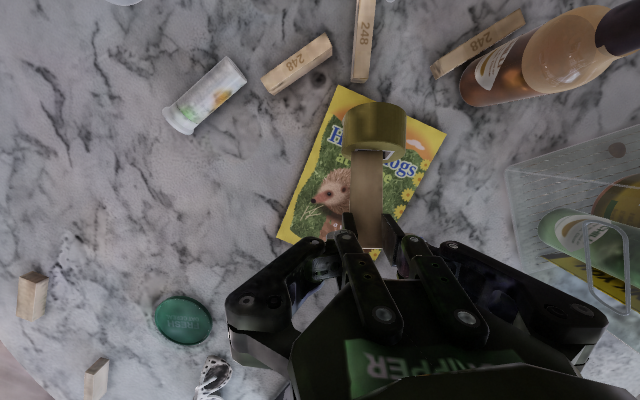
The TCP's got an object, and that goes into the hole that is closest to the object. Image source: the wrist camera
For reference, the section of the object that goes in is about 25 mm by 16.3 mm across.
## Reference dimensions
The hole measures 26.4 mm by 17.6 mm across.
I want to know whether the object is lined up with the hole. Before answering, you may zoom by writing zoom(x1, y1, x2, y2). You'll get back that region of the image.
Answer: zoom(280, 100, 450, 270)
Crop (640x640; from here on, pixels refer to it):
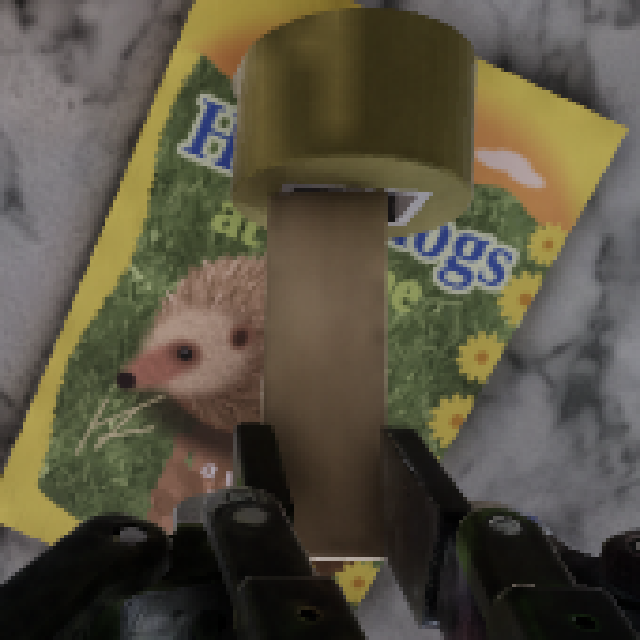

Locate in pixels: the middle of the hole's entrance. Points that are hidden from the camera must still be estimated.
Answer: (347, 204)

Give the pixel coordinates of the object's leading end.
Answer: (324, 205)

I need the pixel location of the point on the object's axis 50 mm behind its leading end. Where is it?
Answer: (327, 429)

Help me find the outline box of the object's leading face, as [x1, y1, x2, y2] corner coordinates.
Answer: [267, 187, 387, 221]

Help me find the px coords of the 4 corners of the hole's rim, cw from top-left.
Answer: (293, 185), (418, 194), (396, 222), (282, 213)

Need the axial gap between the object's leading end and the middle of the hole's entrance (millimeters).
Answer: 1.3 mm

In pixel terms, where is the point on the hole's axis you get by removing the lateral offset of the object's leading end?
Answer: (347, 210)

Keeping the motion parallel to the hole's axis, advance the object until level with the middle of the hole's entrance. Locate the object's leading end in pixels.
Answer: (324, 199)

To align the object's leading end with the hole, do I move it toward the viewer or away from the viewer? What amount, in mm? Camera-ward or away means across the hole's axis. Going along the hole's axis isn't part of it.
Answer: Hard to tell from this view: probably between 2.0 mm toward and 9.0 mm away. A closer look or another angle would help.

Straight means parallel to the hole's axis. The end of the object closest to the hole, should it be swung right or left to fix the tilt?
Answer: It should be swung right.

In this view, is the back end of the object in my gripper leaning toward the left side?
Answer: No

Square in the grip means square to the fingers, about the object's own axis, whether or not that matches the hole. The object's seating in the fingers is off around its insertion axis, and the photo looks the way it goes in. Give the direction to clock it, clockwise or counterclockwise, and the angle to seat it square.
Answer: clockwise, 7°

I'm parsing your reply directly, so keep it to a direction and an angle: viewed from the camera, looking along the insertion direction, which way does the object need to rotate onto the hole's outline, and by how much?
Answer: clockwise 6°

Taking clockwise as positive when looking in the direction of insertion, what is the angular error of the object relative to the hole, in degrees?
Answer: -6°

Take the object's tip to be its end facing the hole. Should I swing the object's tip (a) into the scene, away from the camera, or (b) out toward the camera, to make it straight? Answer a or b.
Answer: b

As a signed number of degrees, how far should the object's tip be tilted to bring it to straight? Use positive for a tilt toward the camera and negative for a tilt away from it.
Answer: +4°

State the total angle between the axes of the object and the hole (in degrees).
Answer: 5°
